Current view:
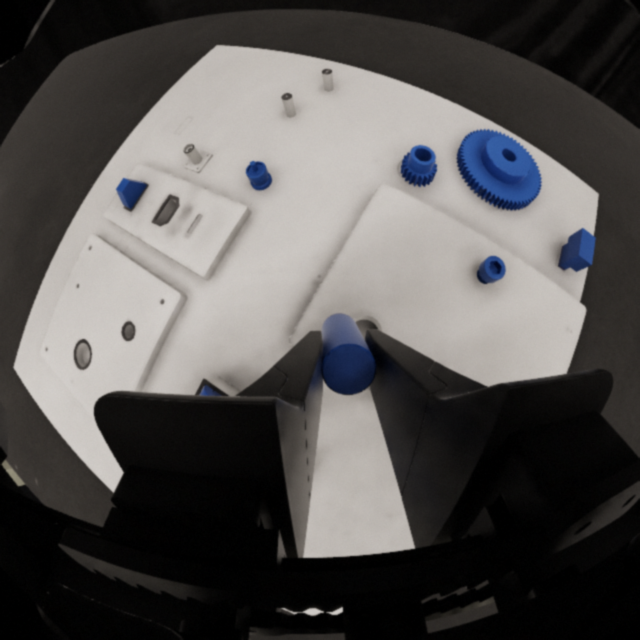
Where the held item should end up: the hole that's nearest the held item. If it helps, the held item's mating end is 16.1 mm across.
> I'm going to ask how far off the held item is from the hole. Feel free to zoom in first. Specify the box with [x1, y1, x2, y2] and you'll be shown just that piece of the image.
[260, 230, 400, 370]
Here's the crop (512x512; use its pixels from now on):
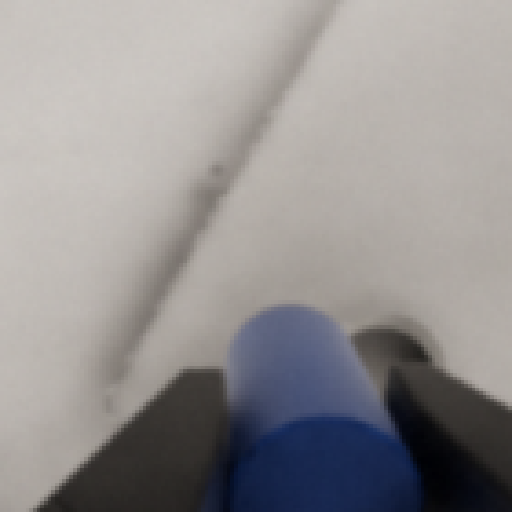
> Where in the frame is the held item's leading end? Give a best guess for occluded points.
(290, 368)
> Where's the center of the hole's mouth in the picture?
(384, 374)
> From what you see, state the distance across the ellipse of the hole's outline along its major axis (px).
123
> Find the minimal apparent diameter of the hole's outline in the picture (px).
121
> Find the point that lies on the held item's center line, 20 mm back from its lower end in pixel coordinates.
(302, 413)
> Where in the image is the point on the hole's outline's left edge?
(322, 375)
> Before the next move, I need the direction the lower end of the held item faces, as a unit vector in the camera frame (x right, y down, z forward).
[0.00, -0.20, 0.98]
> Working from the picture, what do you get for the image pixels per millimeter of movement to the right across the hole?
7.3
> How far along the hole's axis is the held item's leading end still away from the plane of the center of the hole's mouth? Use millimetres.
Hard to tell when looking along the axis: probably 7 to 24 mm. A look from the side would settle it.
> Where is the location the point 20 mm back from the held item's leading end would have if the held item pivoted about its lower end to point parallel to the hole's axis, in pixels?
(284, 348)
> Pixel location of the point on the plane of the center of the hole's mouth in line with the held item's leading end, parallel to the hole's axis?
(295, 382)
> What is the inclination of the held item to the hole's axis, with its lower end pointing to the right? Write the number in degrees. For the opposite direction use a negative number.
-5
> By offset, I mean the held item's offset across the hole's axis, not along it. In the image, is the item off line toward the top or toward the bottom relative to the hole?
Toward the bottom
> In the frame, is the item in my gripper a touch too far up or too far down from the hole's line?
down
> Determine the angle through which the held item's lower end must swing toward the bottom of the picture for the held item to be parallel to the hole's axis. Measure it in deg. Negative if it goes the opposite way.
20
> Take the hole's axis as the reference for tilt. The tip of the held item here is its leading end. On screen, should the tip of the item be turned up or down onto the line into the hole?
down
